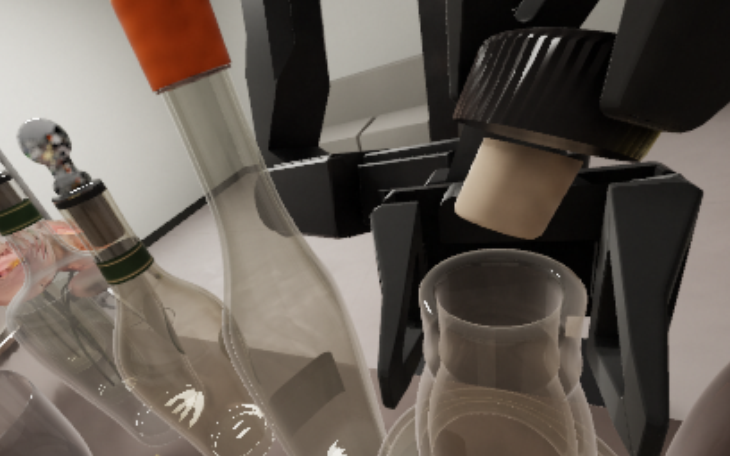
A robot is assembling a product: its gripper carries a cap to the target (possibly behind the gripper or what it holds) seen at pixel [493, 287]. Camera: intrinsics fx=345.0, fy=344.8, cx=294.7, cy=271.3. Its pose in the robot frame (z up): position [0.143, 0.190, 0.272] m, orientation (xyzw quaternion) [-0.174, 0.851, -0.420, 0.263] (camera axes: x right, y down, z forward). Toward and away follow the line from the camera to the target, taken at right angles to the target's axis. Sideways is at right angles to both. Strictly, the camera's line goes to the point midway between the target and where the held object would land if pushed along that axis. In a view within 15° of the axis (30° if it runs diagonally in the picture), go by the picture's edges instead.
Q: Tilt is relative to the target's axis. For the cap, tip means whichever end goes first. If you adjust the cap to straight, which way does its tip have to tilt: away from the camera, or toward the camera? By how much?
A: Away from the camera, 20 degrees
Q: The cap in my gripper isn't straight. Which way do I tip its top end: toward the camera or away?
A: Toward the camera.
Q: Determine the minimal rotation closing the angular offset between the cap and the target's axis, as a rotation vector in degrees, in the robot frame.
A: [-22, 22, 0]
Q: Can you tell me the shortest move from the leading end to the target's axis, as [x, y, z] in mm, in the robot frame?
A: [0.1, 0.1, 0.0]
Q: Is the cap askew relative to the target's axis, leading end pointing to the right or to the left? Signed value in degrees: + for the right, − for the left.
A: -25
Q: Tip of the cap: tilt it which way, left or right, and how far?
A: 25° to the right
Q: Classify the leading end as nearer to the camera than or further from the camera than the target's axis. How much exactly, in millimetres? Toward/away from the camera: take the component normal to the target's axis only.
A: 0.1 mm further
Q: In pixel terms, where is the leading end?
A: [493, 223]
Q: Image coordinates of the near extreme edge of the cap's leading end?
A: [501, 233]
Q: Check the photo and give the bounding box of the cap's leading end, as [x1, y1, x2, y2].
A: [452, 209, 539, 240]
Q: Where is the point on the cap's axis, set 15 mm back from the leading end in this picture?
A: [535, 140]
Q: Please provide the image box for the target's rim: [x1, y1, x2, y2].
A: [434, 256, 563, 325]
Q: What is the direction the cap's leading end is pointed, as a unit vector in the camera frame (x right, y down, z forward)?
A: [-0.23, 0.88, 0.42]
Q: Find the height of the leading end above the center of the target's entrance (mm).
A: 14.9
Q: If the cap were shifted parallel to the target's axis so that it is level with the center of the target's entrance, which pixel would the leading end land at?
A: [494, 286]
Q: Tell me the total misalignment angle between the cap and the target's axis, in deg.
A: 32
